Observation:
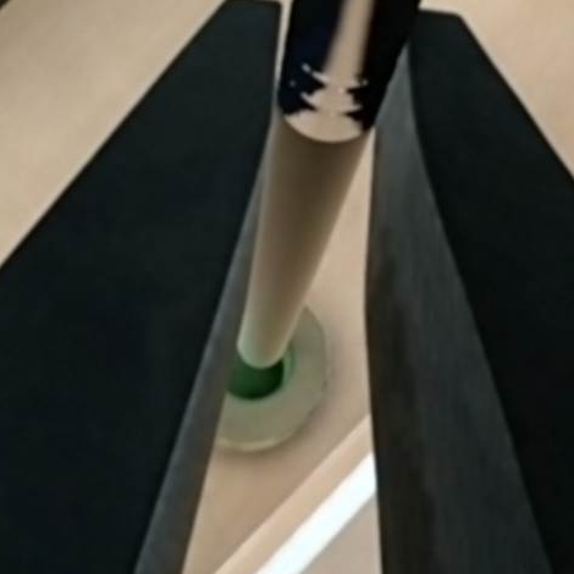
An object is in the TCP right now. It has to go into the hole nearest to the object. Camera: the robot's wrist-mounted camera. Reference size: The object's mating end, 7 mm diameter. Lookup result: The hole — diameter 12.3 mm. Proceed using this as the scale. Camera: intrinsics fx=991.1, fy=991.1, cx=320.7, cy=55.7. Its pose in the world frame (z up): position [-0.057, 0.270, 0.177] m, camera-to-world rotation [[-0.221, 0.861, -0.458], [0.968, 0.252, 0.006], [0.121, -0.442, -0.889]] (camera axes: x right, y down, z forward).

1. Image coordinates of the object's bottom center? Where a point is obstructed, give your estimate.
(260, 346)
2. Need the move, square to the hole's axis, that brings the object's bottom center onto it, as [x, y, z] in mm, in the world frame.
[-0.4, -0.5, 0.0]
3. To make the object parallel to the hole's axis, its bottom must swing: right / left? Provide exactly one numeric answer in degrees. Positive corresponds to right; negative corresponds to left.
0
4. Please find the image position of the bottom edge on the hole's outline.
(250, 400)
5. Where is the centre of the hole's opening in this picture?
(251, 359)
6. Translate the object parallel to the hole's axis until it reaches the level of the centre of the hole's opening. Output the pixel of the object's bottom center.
(254, 363)
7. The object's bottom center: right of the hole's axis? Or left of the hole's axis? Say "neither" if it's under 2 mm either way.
neither
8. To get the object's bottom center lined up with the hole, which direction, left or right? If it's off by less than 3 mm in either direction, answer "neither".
neither
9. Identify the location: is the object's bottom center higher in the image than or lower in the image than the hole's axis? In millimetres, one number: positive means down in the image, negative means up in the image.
0.5
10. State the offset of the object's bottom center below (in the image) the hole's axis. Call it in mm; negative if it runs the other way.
0.5
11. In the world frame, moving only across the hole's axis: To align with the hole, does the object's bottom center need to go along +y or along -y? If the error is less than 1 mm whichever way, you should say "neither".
neither
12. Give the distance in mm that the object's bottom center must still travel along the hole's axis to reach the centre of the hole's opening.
Can't tell exactly from nearly end-on: probably 5 to 23 mm. A side view would help.
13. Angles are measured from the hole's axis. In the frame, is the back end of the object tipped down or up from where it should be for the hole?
up
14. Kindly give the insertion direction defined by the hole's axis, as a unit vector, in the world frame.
[0.00, 0.00, -1.00]
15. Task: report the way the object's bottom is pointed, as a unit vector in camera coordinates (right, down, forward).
[-0.11, 0.47, 0.88]
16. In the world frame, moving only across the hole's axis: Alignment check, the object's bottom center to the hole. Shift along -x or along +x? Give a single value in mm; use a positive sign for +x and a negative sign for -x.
-0.4
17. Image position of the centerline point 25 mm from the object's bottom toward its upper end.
(272, 303)
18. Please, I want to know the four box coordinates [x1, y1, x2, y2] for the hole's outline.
[213, 320, 289, 399]
